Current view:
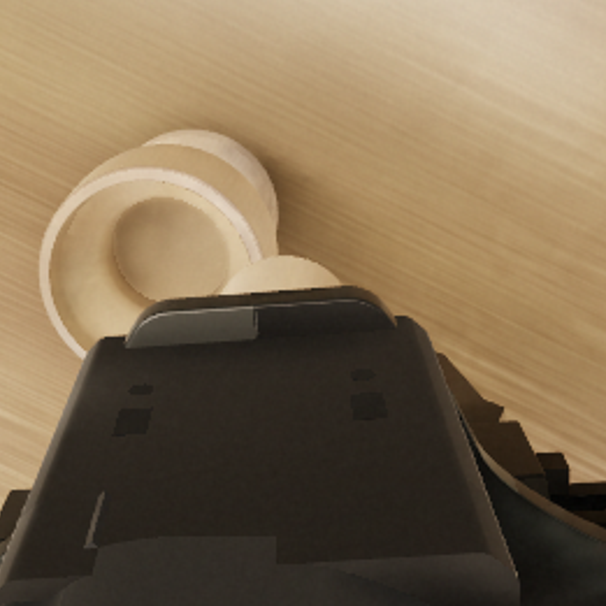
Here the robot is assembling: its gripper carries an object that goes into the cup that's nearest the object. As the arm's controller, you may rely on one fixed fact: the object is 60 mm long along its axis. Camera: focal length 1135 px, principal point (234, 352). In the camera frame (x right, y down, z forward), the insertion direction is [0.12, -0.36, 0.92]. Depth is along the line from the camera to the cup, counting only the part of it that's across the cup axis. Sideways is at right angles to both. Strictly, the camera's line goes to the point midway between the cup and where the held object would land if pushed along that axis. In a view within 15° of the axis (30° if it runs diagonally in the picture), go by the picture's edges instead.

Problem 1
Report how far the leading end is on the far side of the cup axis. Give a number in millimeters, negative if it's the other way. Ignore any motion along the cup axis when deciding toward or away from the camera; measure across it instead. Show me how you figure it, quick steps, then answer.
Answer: Leading end at (284, 321), cup at (150, 282)
Gap along the axis ≈ 26.0 mm
Pushed straight in, it lands at (294, 278)
Its miss has a component of 61.6 px closer to the camera
Scale that way ≈ 4.66 px/mm
Offset = 61.6 / 4.66 = 13.2 mm
Answer: -13.2

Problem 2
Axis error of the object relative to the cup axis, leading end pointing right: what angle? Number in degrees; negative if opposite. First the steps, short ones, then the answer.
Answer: Leading end at (284, 321)
10 mm back along its center line: (283, 342)
If it were straight, that would be at (279, 341)
The difference has a component of 4.3 px right
At about 5.81 px/mm, that's 4.3 / 5.81 = 0.7 mm
Its tail end leans asin(0.7 / 10) = 4° that way, so its leading end points left
Answer: -4

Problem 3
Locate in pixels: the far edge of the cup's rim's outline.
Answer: (115, 368)

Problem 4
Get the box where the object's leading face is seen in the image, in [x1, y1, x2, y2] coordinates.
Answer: [214, 255, 353, 385]

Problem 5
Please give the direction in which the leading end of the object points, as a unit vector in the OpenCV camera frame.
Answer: [0.05, -0.37, 0.93]
